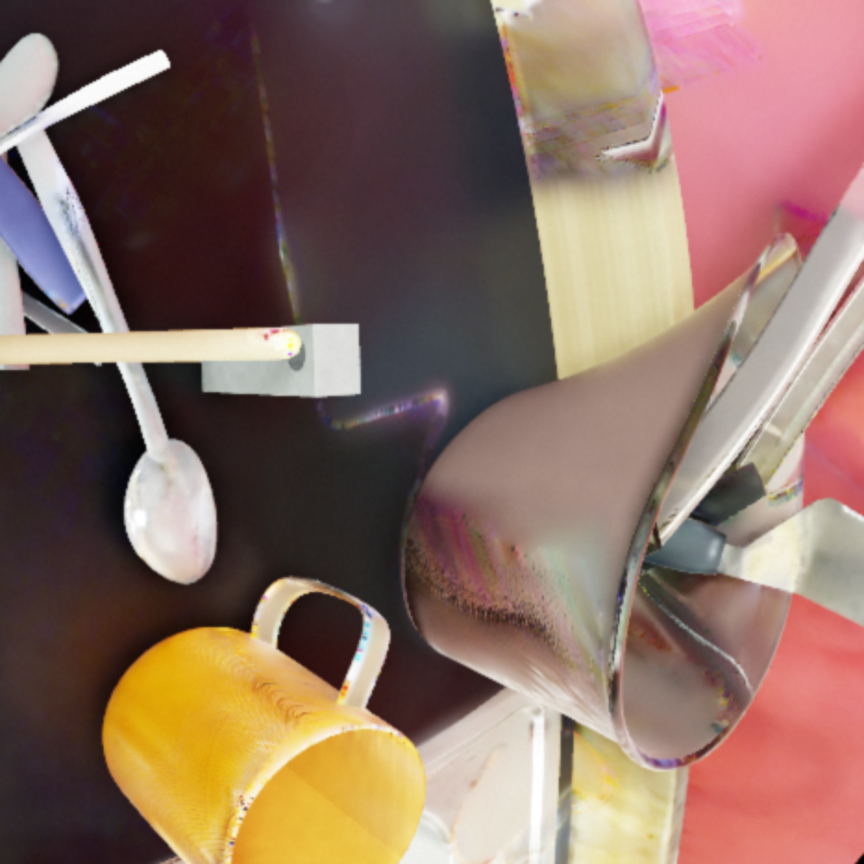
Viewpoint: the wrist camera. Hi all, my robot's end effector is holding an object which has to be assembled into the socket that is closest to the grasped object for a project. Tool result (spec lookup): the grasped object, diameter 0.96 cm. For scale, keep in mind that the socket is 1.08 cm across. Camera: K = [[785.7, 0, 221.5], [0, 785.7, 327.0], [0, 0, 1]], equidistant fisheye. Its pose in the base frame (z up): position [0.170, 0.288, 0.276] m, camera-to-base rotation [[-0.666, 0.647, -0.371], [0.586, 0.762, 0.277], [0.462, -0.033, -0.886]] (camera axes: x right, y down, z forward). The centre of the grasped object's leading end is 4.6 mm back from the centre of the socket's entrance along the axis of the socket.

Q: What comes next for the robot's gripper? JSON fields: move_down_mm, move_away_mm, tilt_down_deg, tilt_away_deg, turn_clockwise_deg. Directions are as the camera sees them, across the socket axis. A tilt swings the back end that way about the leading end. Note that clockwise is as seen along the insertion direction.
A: {"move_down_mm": 3.4, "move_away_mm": 8.8, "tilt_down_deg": 0, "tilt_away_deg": -3, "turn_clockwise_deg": 0}
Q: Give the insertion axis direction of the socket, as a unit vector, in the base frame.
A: [-0.77, 0.64, 0.00]
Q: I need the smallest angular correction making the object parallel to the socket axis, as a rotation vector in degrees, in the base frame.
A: [-2, -3, 0]
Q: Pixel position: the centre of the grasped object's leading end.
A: (298, 343)
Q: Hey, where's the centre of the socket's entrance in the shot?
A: (296, 354)
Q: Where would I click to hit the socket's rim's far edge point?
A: (286, 354)
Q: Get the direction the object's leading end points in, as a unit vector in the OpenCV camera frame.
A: [0.91, -0.01, 0.41]
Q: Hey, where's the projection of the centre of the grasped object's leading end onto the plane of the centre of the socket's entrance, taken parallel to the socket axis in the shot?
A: (311, 342)
